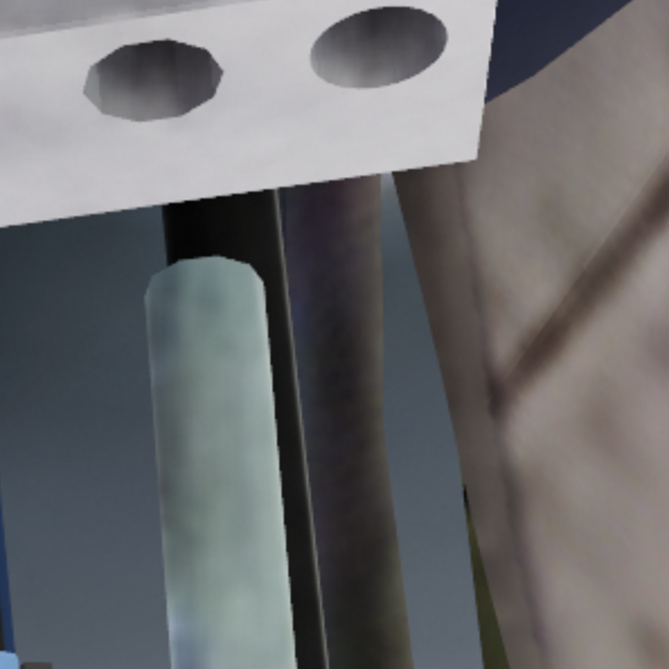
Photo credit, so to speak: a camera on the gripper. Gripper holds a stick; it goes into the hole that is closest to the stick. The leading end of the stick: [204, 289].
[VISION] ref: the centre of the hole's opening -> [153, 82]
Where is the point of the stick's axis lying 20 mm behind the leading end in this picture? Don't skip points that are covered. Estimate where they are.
[217, 461]
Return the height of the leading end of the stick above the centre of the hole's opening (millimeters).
21.4
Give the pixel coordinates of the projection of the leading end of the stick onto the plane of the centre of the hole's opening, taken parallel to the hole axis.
[184, 102]
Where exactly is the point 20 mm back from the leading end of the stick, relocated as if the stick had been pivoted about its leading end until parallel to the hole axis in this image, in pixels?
[222, 468]
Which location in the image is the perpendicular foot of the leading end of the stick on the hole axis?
[172, 273]
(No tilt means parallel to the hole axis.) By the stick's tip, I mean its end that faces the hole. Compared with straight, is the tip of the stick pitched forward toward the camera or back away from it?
The tip is pitched back away from the camera.
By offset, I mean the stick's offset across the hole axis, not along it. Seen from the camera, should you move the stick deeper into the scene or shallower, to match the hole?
Shallower
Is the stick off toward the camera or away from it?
away
